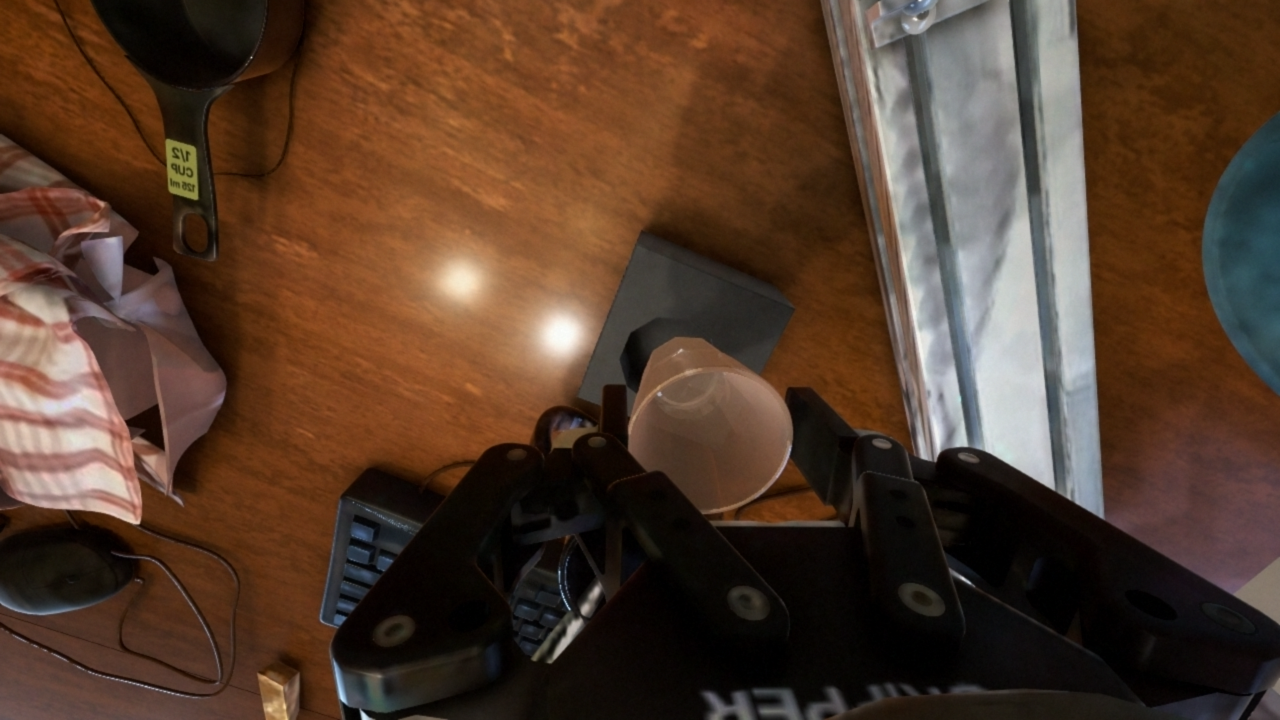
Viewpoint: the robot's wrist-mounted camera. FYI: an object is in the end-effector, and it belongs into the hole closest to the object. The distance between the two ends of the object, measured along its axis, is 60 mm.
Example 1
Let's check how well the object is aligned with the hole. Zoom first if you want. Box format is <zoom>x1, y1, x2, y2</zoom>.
<zoom>550, 230, 780, 460</zoom>
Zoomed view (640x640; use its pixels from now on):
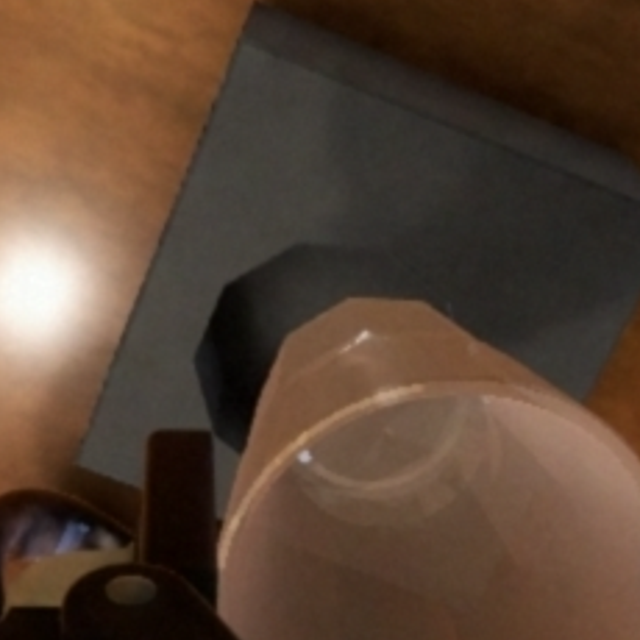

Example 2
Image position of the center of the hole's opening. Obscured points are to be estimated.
(329, 370)

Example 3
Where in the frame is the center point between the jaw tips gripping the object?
(427, 490)

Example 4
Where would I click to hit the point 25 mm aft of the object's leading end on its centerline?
(399, 470)

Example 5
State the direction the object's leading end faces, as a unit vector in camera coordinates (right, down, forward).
[-0.05, -0.35, 0.94]

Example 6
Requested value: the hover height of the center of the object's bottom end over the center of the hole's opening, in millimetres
28.7

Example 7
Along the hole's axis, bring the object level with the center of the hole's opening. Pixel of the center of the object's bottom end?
(367, 337)

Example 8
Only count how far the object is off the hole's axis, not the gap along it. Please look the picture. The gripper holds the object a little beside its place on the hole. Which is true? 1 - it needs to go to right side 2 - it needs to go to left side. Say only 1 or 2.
2

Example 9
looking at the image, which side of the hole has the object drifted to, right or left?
right

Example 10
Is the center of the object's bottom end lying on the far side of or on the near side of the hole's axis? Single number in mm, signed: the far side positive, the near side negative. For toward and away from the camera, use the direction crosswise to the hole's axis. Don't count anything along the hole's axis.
-5.8

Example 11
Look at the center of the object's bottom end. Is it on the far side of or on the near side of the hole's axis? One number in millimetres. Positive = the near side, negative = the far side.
5.8
